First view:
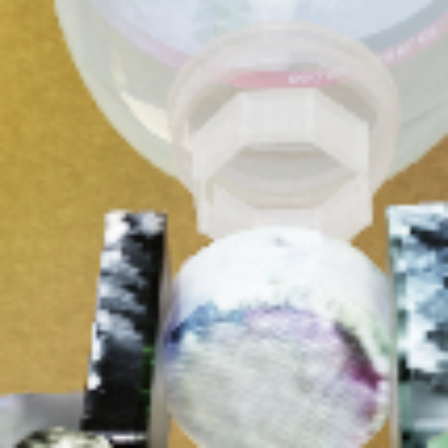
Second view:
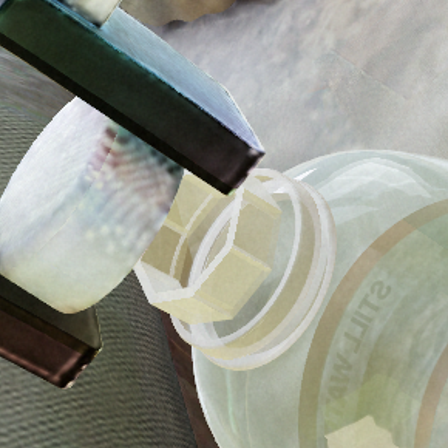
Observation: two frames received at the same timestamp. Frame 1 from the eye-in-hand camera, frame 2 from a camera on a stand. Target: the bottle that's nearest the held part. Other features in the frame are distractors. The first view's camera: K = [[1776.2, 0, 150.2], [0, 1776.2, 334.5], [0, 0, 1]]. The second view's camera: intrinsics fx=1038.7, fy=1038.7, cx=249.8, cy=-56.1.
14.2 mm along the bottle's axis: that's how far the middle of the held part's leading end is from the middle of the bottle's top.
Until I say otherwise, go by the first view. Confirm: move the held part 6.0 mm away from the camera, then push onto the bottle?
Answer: Not yet. That move goes the wrong way. Swing the held part's rear end 10° away from the camera, pivoting on its leading end. Shift the held part 6.0 mm towards the camera. Then slide it straight on.
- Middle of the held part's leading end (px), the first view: [280, 325]
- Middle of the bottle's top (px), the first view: [282, 200]
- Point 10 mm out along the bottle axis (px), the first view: [282, 260]
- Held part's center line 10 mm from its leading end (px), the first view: [278, 381]
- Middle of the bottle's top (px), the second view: [187, 228]
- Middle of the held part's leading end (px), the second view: [118, 212]
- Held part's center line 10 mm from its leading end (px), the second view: [55, 171]
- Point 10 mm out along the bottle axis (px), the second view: [133, 197]
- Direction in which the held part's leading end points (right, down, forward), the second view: [0.73, 0.59, 0.34]
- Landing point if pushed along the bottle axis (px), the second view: [198, 257]
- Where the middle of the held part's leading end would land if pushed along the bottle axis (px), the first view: [280, 237]
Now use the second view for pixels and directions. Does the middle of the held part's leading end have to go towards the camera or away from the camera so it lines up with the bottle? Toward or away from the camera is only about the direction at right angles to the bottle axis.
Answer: Away
